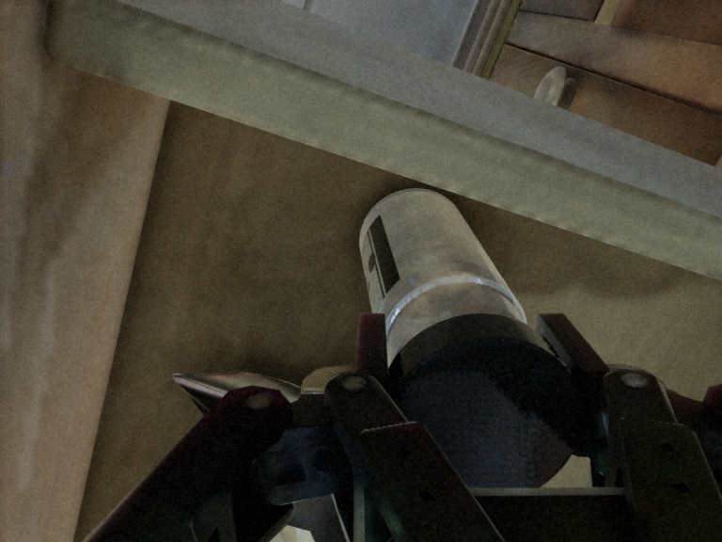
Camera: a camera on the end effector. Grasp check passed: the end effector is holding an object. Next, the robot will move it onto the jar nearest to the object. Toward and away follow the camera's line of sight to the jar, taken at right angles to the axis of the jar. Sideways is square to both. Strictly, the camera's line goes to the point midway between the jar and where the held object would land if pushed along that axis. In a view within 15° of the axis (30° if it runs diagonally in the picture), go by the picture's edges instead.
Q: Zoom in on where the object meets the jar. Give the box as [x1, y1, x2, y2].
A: [280, 202, 620, 542]
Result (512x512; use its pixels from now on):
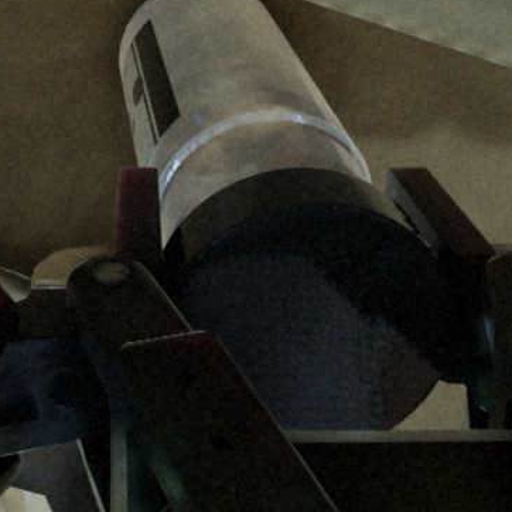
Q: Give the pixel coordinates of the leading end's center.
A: x=290, y=293
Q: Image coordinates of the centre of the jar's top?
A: x=278, y=251
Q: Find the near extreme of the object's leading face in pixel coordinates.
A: x=245, y=176
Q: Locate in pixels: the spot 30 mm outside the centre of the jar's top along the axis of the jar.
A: x=325, y=373
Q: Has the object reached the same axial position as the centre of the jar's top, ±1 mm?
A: No
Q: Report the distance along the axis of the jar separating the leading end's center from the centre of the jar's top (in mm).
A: 15 mm
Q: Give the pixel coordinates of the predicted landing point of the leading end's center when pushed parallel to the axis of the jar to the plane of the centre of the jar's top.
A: x=269, y=239
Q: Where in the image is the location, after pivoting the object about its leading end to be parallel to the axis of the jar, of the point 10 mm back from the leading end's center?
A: x=306, y=336
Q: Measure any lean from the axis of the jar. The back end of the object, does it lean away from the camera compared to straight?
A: No
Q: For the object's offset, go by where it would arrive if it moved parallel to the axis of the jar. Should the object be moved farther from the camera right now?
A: Yes
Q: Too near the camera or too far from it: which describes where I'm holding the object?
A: Too near the camera.
